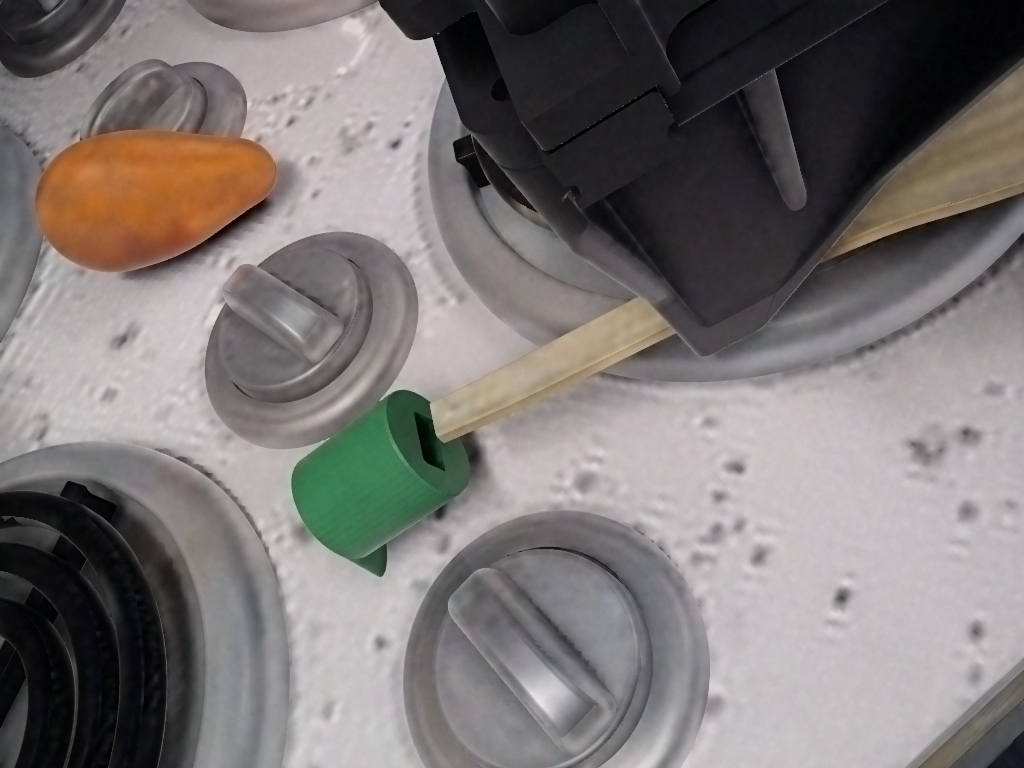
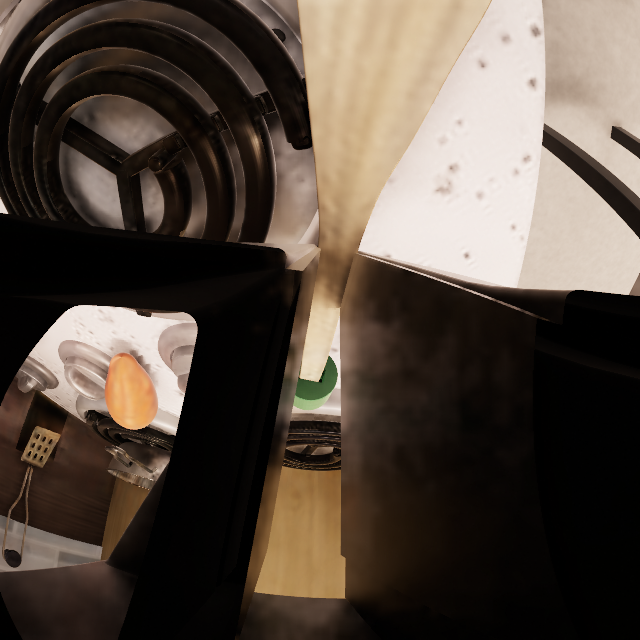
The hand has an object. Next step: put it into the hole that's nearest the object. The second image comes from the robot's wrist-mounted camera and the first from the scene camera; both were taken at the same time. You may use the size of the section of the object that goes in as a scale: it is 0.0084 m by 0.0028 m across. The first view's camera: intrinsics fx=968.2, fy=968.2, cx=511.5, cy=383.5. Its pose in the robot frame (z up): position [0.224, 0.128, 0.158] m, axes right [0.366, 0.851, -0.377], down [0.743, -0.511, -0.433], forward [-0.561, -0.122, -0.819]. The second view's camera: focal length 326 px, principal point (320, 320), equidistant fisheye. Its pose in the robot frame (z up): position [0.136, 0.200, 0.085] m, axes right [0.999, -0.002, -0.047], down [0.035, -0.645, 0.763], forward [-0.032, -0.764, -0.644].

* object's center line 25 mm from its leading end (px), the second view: (317, 341)

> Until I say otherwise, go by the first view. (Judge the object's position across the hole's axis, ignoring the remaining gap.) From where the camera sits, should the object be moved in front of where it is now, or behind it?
behind
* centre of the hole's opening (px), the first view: (429, 440)
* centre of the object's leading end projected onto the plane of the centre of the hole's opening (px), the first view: (419, 434)
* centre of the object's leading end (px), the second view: (309, 376)

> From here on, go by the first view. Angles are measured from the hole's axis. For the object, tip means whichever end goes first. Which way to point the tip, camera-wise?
Away from the camera.

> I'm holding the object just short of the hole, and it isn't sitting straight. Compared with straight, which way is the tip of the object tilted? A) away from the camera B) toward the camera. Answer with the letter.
B
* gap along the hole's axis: 4.1 mm
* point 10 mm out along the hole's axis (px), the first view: (471, 411)
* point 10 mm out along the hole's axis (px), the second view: (312, 366)

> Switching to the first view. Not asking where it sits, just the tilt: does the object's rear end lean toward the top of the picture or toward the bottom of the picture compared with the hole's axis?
down

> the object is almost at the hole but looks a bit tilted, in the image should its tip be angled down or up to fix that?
its tip should be angled down.
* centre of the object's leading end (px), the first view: (436, 422)
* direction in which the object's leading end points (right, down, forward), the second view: [-0.12, 0.60, 0.79]

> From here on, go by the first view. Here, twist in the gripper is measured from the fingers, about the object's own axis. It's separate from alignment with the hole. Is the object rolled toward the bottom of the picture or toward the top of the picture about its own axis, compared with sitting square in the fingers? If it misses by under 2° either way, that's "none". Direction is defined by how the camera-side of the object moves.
up
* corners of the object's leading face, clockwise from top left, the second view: (300, 371), (320, 375), (318, 382), (299, 378)
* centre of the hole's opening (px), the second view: (310, 373)
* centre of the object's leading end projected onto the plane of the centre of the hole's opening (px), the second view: (309, 379)
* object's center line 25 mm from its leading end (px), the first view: (563, 359)

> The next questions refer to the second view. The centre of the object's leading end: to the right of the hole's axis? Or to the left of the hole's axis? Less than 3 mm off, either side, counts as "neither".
neither
